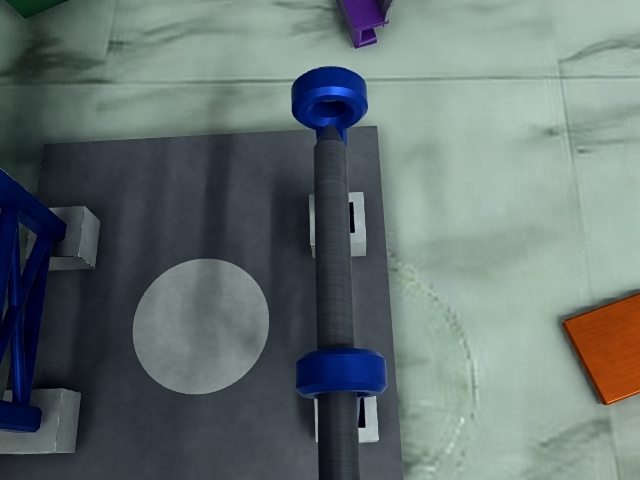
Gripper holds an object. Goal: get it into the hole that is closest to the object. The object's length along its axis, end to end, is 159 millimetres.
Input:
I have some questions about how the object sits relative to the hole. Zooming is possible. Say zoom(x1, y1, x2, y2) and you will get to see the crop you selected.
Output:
zoom(250, 70, 420, 240)
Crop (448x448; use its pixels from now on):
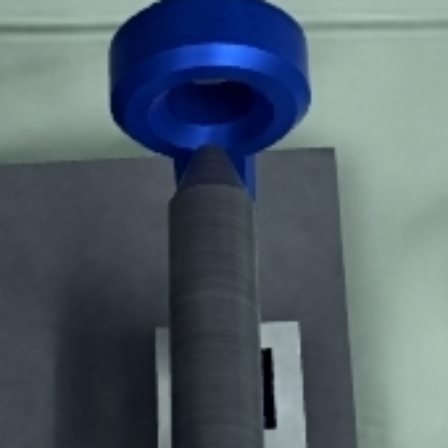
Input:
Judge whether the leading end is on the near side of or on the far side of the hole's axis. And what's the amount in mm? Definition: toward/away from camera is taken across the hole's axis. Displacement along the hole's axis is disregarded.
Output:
far side, 2.5 mm
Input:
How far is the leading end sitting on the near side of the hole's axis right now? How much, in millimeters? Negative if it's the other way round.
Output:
-2.5
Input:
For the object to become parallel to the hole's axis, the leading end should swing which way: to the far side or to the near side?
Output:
near side
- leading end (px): (209, 151)
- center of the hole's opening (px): (210, 115)
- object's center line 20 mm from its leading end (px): (213, 276)
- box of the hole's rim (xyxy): [152, 82, 269, 147]
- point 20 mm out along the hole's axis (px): (216, 243)
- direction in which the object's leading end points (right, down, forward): [-0.02, -0.92, 0.40]
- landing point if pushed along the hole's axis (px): (208, 125)
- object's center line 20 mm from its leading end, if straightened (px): (215, 279)
